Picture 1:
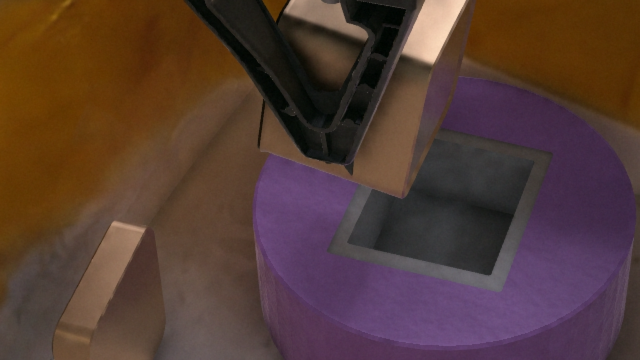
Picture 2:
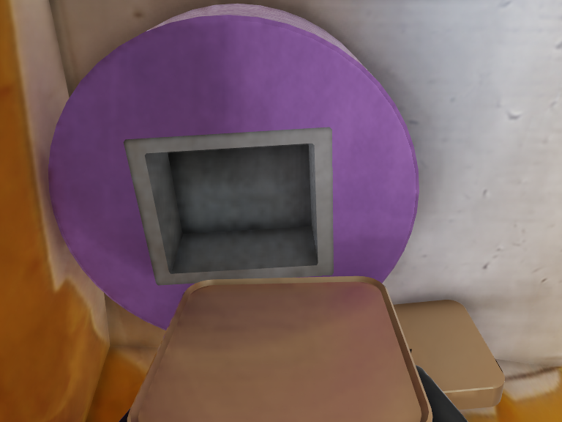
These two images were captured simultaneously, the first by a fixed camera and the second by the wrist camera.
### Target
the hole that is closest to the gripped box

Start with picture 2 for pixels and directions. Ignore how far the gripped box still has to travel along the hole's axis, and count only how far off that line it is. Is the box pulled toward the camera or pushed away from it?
pushed
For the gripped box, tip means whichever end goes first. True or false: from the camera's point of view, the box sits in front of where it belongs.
False
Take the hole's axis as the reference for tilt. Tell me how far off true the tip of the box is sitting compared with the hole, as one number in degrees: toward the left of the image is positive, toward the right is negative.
-3.6°
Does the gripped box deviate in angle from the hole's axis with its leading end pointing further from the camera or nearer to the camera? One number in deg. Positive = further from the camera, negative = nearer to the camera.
8.3
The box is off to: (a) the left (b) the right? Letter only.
b
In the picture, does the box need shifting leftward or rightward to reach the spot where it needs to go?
It needs shifting leftward.
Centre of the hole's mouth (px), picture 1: (442, 200)
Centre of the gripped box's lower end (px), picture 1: (356, 129)
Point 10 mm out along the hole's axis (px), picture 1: (443, 175)
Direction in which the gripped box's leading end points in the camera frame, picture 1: [-0.12, 0.70, 0.71]
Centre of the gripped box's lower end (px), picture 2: (288, 346)
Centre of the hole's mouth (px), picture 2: (236, 213)
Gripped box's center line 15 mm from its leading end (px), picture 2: (286, 389)
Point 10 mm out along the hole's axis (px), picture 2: (234, 231)
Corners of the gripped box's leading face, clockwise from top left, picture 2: (196, 277), (374, 273), (369, 407), (213, 408)
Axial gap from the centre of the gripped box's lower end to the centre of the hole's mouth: 33.5 mm
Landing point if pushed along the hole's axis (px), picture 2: (284, 266)
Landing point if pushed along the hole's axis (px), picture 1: (359, 216)
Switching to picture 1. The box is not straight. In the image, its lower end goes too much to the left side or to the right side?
left
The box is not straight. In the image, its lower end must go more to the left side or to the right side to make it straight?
right
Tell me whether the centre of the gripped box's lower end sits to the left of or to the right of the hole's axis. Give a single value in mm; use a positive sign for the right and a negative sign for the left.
-23.4
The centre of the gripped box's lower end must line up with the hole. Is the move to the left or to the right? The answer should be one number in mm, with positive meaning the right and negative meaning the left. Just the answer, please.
23.4
